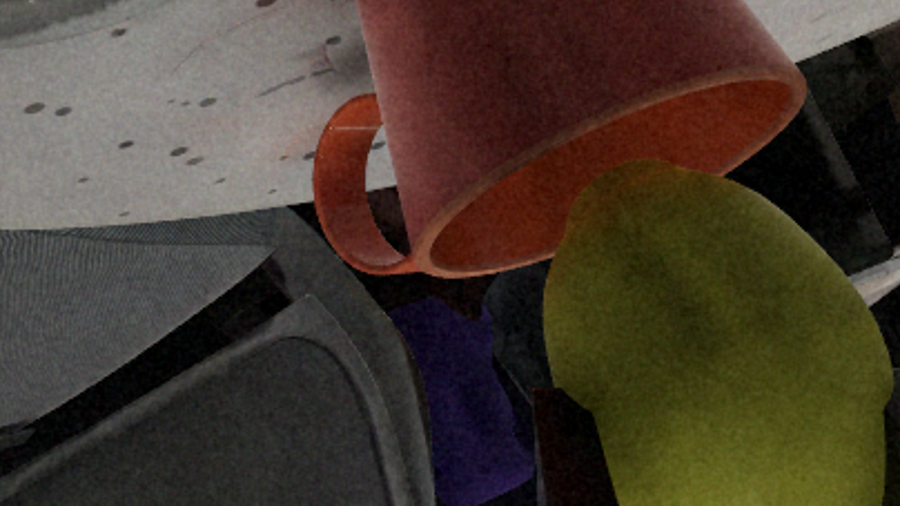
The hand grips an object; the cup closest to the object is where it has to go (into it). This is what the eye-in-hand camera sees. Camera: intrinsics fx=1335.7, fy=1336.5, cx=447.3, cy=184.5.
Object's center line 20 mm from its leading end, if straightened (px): x=679, y=315
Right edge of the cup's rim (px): x=794, y=99
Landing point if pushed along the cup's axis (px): x=612, y=175
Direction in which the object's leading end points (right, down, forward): [-0.36, -0.79, 0.49]
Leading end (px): x=614, y=179
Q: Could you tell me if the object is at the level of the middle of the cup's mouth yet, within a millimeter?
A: Yes
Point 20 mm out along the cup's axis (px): x=675, y=317
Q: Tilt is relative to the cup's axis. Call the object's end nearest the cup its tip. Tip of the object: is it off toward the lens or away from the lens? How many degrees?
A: Away from the lens, 12°
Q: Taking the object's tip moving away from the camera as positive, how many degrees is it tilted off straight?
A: 12°
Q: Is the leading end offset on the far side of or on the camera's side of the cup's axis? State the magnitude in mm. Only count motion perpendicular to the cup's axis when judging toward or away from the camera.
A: 4 mm to the camera's side
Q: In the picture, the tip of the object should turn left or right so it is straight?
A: right
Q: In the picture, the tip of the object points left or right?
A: left
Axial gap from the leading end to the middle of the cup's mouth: 1 mm
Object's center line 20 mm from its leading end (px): x=681, y=305
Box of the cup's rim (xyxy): [432, 82, 793, 272]
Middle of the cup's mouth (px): x=612, y=184
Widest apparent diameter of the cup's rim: 397 px
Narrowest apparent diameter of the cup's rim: 99 px
